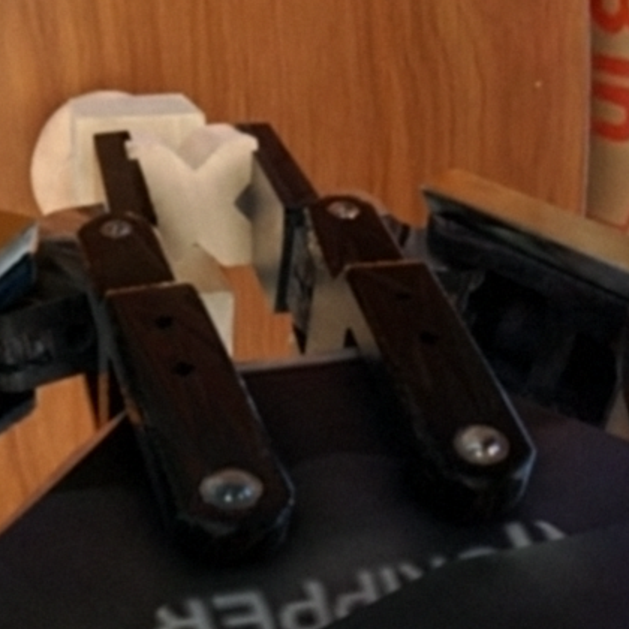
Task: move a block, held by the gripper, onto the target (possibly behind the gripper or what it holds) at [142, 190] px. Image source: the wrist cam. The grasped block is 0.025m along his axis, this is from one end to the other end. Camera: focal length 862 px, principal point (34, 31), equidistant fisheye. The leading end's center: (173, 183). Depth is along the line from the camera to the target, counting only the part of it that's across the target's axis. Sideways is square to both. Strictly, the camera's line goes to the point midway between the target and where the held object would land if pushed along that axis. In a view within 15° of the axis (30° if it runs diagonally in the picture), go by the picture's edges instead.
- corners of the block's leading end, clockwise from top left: (114, 130), (227, 123), (229, 234), (118, 242)
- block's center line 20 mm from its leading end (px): (190, 202)
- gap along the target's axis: 14.6 mm
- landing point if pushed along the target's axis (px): (163, 166)
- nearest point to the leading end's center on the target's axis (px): (150, 208)

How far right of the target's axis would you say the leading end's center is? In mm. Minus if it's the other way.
6.7

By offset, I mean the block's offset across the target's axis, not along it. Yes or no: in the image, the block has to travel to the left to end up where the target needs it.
Yes

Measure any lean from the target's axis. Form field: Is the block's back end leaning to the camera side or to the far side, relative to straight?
The back end leans 4° to the camera side.

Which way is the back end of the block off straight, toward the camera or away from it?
Toward the camera, by 4°.

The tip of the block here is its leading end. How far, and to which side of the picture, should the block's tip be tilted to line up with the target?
3° to the right
